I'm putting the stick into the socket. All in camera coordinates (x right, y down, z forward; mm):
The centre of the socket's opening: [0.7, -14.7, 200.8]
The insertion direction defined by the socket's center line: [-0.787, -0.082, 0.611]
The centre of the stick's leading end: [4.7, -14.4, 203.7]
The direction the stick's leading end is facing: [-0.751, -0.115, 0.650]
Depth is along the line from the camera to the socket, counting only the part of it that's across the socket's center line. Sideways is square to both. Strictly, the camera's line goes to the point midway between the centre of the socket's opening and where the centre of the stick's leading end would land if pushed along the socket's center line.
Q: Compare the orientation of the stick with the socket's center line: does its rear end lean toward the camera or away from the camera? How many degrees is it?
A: Toward, 3°
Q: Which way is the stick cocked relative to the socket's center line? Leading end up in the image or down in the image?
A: Up
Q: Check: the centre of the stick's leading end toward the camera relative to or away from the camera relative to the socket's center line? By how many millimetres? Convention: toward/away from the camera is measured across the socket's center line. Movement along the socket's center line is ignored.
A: Away, 4.7 mm
